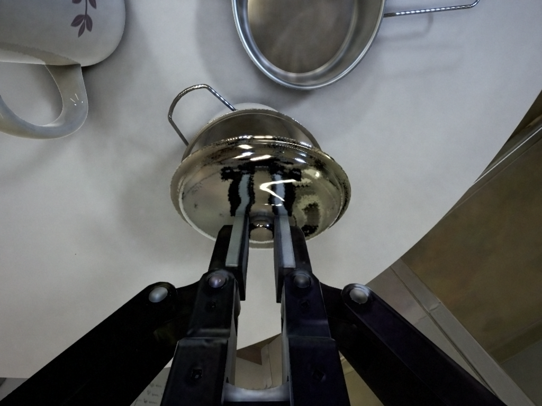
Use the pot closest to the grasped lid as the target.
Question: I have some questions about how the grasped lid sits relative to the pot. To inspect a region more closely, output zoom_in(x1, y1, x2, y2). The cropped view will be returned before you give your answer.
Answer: zoom_in(120, 70, 390, 340)
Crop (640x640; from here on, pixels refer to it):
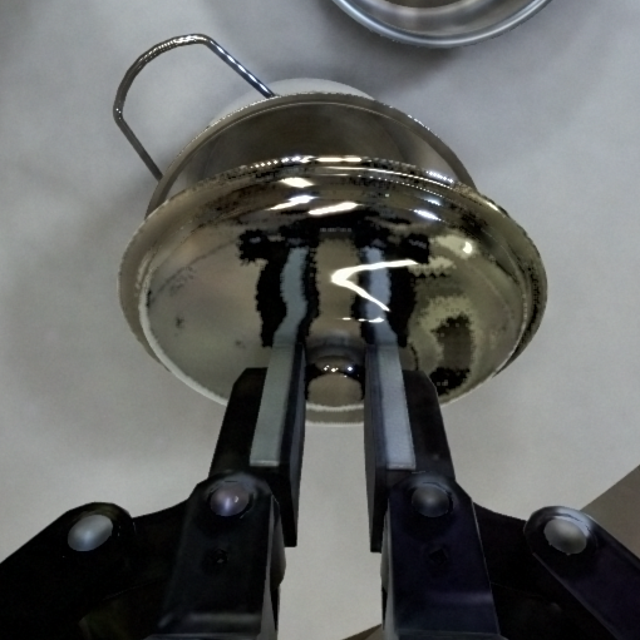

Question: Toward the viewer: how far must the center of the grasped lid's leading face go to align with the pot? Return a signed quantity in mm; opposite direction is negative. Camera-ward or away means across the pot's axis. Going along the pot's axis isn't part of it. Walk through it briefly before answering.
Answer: Leading end at (335, 324), pot at (322, 277)
Gap along the axis ≈ 26.7 mm
Pushed straight on, it lands at (325, 277)
Its miss has a component of 1.2 px away from the viewer
Scale that way ≈ 3.33 px/mm
Offset = 1.2 / 3.33 = 0.4 mm
Final answer: +0.4

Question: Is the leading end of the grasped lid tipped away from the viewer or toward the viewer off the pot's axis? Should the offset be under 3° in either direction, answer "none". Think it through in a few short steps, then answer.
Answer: If it were straight, the grasped lid would be seen about 29° from end-on
It's seen about 54° from end-on
Its tail end leans 54 - 29 = 25° away from the viewer, so its leading end points toward the viewer
Final answer: toward

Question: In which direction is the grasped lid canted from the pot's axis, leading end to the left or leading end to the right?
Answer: right

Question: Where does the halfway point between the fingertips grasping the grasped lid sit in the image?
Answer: (334, 377)

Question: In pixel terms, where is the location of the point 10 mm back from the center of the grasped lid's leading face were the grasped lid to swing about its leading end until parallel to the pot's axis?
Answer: (339, 346)
